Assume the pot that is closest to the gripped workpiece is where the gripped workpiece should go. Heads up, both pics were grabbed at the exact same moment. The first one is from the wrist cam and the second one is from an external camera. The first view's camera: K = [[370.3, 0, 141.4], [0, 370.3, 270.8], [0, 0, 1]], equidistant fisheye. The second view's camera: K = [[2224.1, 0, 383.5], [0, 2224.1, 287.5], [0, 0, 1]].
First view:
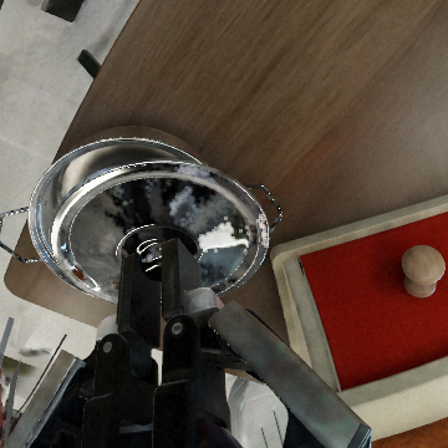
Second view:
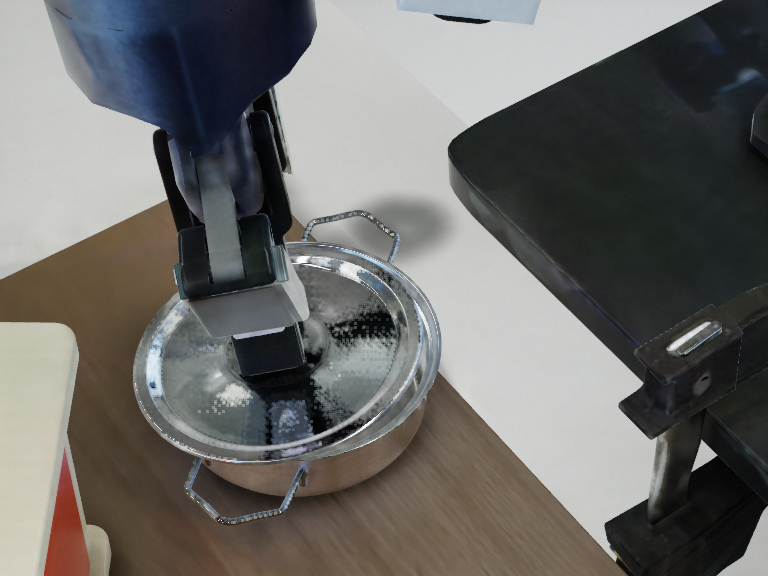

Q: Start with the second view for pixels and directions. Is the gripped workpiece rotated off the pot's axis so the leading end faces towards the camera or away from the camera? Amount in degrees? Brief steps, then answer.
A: If it were straight, the gripped workpiece would be seen about 41° from end-on
It's seen about 45° from end-on
Its rear end leans 45 - 41 = 4° away from the camera, so its leading end points towards the camera
Answer: Towards, 4 deg

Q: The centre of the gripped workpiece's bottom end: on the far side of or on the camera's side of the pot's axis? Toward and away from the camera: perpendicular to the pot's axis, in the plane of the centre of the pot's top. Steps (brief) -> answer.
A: The second view: leading end at (278, 355), pot at (296, 345)
The first view: leading end at (159, 248), pot at (130, 235)
Let g be the gap along the axis, d the offset away from the second view's camera, and s the offset to the right in the second view
s ≈ -6.3 mm
In the second view it looks -2.6 mm out along the axis: 0.66 g + 0.75 d = -2.6
In the first view it looks 13.4 mm across the axis (right is positive): -0.79 d - 0.61 s = 13.4
Solving: g = 9.8 mm, d = -12.1 mm
Answer: Camera's side

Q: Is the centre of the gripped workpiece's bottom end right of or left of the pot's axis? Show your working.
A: Leading end at (278, 355), pot at (296, 345)
Gap along the axis ≈ 9.9 mm
Pushed straight on, it lands at (280, 374)
Its miss has a component of 18.7 px left
Scale that way ≈ 2.96 px/mm
Offset = 18.7 / 2.96 = 6.3 mm
Answer: Left

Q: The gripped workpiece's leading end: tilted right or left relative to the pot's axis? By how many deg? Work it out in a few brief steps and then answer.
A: Leading end at (278, 355)
10 mm back along its center line: (272, 334)
If it were straight, that would be at (276, 335)
The difference has a component of 3.7 px left
At about 3.04 px/mm, that's 3.7 / 3.04 = 1.2 mm
Its rear end leans asin(1.2 / 10) = 7° that way, so its leading end points right
Answer: Right, 7 deg
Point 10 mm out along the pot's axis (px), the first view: (128, 249)
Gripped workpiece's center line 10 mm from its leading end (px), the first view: (159, 265)
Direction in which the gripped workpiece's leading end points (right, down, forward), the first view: [0.03, -0.79, 0.61]
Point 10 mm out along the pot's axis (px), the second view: (294, 326)
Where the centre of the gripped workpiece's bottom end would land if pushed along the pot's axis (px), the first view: (159, 234)

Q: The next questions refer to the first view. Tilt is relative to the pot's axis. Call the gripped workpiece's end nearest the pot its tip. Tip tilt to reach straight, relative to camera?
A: 8° away from the camera.

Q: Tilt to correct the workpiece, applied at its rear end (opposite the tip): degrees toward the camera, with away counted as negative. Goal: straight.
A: 8°

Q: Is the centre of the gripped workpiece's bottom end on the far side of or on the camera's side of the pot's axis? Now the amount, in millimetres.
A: Camera's side, 1.5 mm

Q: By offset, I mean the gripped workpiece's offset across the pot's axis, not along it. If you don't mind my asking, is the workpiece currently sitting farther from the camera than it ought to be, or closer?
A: closer
